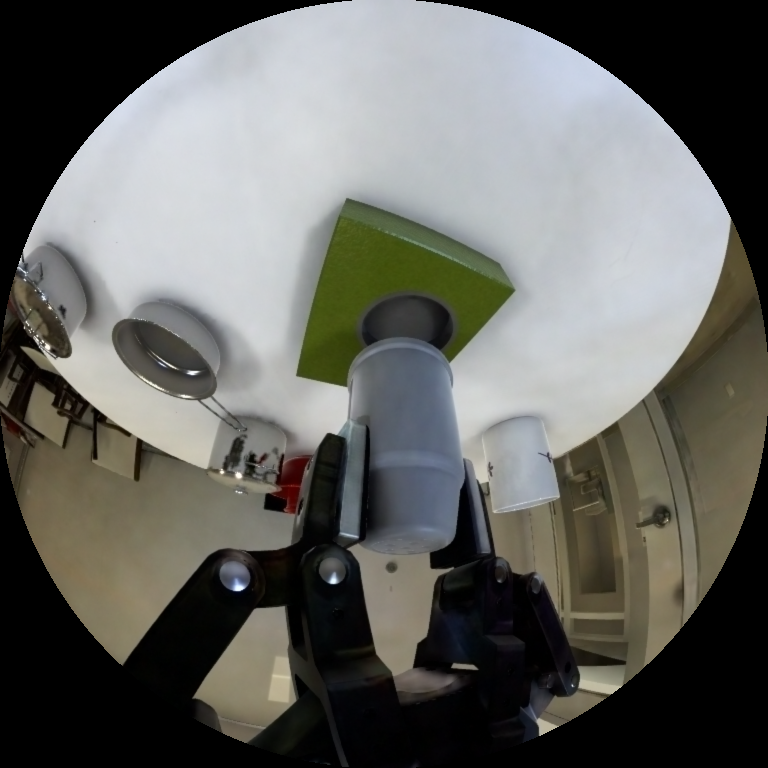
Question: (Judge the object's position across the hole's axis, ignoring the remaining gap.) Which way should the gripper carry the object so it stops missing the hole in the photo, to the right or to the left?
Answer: It should carry it to the right.
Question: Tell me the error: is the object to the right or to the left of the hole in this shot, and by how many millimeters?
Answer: To the left, 5 millimeters
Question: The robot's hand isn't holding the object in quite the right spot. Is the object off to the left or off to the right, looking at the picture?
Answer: It's off to the left.
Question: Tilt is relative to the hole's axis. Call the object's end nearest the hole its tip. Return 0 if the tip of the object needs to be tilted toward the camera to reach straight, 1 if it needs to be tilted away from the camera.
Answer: 0
